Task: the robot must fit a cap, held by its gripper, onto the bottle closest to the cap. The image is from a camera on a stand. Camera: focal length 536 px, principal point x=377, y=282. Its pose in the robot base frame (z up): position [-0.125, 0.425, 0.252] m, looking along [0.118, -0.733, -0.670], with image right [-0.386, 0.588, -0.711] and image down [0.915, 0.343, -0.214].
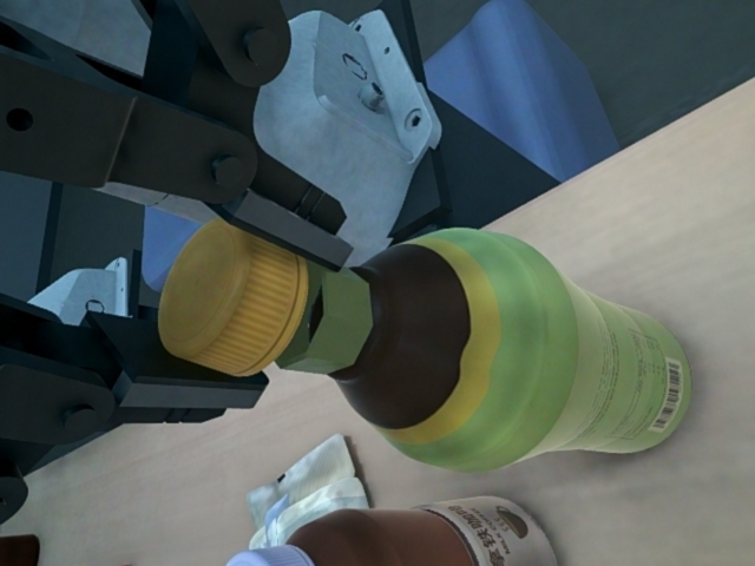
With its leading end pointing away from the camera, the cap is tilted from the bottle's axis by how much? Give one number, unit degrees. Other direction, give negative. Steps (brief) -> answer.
If it were straight, the cap would be seen about 59° from end-on
It's seen about 57° from end-on
Its back end leans 59 - 57 = 2° closer to the camera, so its leading end points farther from the camera
So: +2
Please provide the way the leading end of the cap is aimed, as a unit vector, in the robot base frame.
[0.15, -0.01, -0.99]
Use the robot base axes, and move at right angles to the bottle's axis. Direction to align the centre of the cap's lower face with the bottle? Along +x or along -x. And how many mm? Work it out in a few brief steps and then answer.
Move down in the image ≈ -0.7 mm, along [0.96, 0.27, 0.00]
Move farther from the camera ≈ -2.8 mm, along [0.27, -0.96, 0.00]
x: -0.7 × 0.96 + -2.8 × 0.27 = -1.4 mm
So: 1.4 mm -x
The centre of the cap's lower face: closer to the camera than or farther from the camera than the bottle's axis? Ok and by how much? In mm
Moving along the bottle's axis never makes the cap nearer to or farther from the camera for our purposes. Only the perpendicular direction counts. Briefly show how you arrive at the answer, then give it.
Leading end at x=261, y=307, bottle at x=291, y=310
Gap along the axis ≈ 6.1 mm
Pushed straight on, it lands at x=284, y=311
Its miss has a component of 6.9 px farther from the camera
Scale that way ≈ 2.46 px/mm
Offset = 6.9 / 2.46 = 2.8 mm
So: 2.8 mm farther
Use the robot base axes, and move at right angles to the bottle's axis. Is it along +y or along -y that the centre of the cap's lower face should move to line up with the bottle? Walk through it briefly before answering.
Move down in the image ≈ -0.7 mm, along [0.96, 0.27, 0.00]
Move farther from the camera ≈ -2.8 mm, along [0.27, -0.96, 0.00]
y: -0.7 × 0.27 + -2.8 × -0.96 = 2.5 mm
So: +y
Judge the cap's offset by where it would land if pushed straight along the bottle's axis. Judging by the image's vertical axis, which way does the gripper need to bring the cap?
Up
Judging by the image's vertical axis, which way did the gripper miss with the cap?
Down
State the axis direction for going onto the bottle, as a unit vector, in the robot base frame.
[0.00, 0.00, -1.00]
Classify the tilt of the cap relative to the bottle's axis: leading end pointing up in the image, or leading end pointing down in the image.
down
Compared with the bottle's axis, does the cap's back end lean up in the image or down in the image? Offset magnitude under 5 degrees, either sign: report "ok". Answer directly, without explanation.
up
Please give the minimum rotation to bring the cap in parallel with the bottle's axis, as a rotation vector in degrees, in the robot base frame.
[0, 8, 0]
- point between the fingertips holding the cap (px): x=264, y=301
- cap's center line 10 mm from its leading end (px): x=223, y=292
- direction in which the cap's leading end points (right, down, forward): [0.64, 0.34, 0.69]
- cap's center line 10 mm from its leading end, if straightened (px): x=220, y=298
